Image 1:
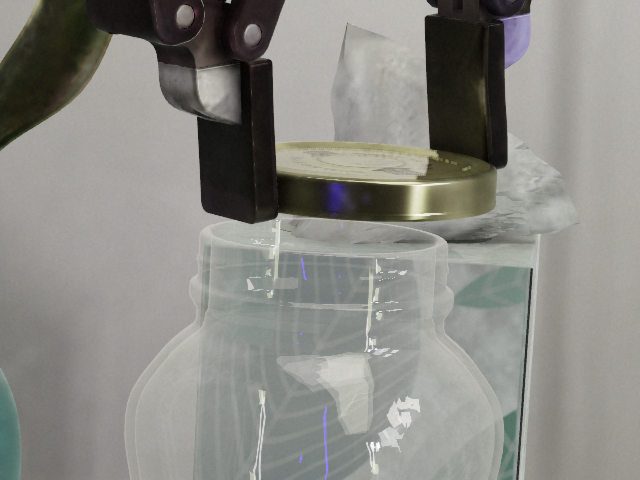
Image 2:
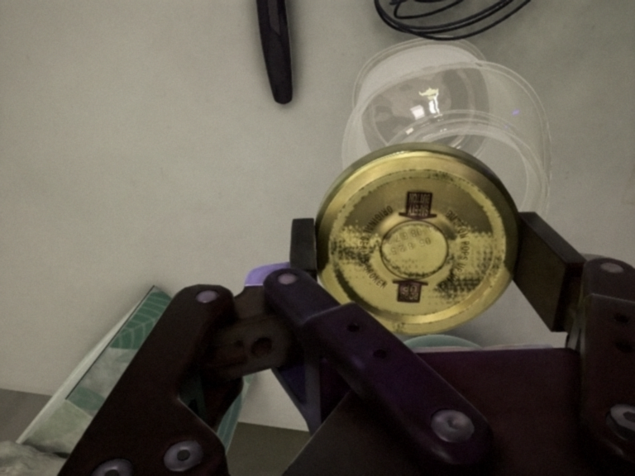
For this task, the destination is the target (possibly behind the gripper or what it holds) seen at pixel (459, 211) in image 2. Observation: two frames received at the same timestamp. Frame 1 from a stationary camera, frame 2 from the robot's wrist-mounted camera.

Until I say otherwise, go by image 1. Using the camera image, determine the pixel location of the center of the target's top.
x=324, y=235

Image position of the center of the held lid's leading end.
x=357, y=198

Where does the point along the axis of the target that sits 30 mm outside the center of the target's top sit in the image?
x=330, y=107

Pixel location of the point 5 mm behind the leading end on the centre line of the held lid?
x=358, y=178

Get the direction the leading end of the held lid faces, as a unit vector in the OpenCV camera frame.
[-0.05, 0.98, 0.17]

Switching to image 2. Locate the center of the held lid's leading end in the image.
x=412, y=239

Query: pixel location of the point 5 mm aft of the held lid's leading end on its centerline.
x=413, y=245

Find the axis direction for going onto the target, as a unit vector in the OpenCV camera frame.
[0.11, -0.45, 0.89]

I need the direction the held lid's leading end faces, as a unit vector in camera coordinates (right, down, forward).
[0.10, -0.43, 0.90]

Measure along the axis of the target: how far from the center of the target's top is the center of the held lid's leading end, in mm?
6.9 mm

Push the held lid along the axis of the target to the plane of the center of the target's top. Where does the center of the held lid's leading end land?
x=411, y=230

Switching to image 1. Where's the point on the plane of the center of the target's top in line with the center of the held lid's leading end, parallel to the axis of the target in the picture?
x=356, y=227

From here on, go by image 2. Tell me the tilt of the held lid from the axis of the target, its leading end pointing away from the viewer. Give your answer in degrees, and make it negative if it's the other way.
1

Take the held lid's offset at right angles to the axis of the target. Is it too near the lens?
No

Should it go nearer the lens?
Yes

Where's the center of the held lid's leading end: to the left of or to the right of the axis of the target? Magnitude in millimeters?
17.0 mm left

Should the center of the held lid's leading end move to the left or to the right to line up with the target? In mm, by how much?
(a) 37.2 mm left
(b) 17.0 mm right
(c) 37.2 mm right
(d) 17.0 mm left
b

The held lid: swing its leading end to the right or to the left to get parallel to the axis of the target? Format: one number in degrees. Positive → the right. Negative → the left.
1

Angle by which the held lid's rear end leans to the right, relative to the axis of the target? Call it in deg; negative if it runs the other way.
1

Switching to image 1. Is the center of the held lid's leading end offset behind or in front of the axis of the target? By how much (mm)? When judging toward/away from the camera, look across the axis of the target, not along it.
15.5 mm behind

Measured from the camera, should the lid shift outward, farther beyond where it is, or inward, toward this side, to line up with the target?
Inward
